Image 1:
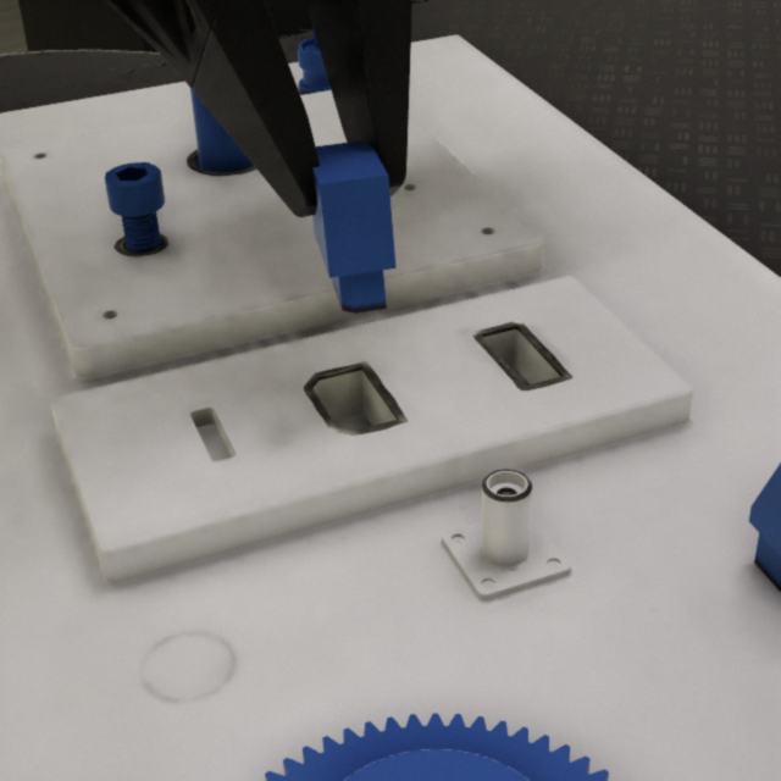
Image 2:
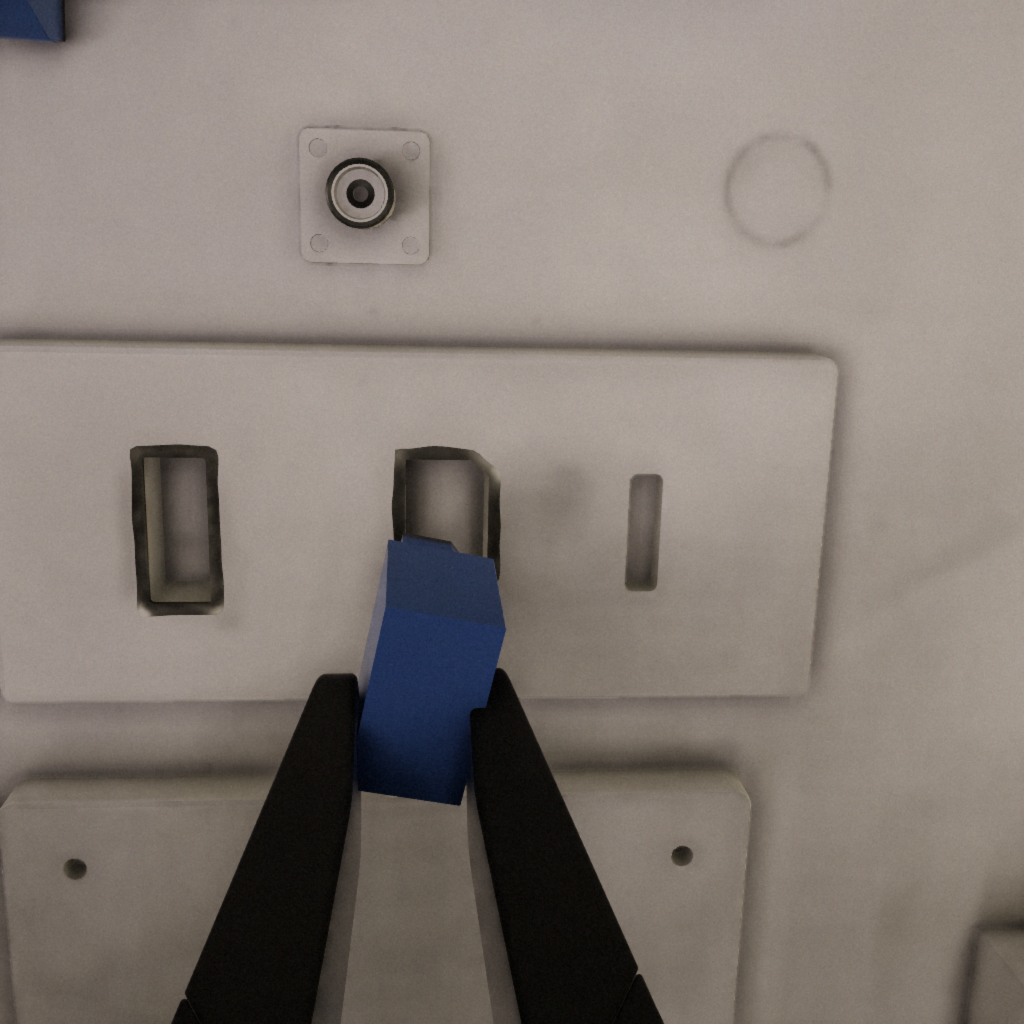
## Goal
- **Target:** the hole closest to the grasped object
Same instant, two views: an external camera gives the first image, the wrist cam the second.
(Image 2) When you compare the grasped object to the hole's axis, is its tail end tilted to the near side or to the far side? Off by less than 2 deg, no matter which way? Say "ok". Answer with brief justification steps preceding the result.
If it were straight, the grasped object would be seen about 18° from end-on
It's seen about 25° from end-on
Its tail end leans 25 - 18 = 7° to the far side, so its leading end points to the near side
Answer: Far side
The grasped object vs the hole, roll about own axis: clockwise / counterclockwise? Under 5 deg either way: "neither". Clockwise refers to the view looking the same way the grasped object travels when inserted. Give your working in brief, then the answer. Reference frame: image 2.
Across its leading end, its midline runs from (389, 594) to (453, 606)
Matched to the hole, that would run from (388, 600) to (454, 600)
So it's rolled about 11° clockwise
Answer: Clockwise
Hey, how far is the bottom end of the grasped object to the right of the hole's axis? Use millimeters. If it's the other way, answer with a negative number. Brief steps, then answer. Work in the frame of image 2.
Leading end at (421, 600), hole at (446, 529)
Gap along the axis ≈ 20.9 mm
Pushed straight in, it lands at (420, 553)
Its miss has a component of 27.7 px left
Scale that way ≈ 7.18 px/mm
Offset = 27.7 / 7.18 = 3.9 mm
Answer: -3.9
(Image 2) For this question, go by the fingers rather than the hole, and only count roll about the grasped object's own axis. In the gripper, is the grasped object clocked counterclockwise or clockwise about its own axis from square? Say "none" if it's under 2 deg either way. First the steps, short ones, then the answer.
Across its leading end, its midline runs from (389, 594) to (453, 606)
Square in the fingers, that would run from (388, 600) to (454, 599)
So it's rolled about 12° clockwise
Answer: Clockwise
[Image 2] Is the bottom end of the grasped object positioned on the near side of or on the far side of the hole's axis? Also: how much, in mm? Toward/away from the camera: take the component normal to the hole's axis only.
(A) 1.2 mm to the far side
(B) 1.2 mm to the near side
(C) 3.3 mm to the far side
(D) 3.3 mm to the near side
C
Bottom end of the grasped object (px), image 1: (358, 293)
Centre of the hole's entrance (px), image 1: (352, 399)
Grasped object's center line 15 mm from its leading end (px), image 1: (350, 219)
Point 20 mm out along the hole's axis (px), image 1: (347, 311)
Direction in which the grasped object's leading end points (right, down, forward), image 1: [0.08, 0.88, 0.48]
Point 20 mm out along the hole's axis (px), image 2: (451, 570)
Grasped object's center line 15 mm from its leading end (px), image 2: (423, 658)
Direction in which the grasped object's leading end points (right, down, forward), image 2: [-0.09, -0.35, 0.93]
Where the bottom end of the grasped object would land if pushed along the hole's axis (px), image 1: (363, 385)
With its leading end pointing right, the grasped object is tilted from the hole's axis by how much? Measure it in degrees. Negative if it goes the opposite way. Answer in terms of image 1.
3
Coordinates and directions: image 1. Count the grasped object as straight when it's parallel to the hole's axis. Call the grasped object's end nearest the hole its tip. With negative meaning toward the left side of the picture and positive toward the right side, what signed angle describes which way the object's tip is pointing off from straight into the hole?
+3°
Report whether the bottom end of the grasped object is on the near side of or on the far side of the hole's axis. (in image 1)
Far side
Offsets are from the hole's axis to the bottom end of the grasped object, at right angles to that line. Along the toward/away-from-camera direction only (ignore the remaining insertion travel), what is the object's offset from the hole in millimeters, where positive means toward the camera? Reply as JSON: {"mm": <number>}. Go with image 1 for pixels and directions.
{"mm": -4.5}
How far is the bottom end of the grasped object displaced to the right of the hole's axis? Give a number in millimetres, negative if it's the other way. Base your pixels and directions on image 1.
2.3
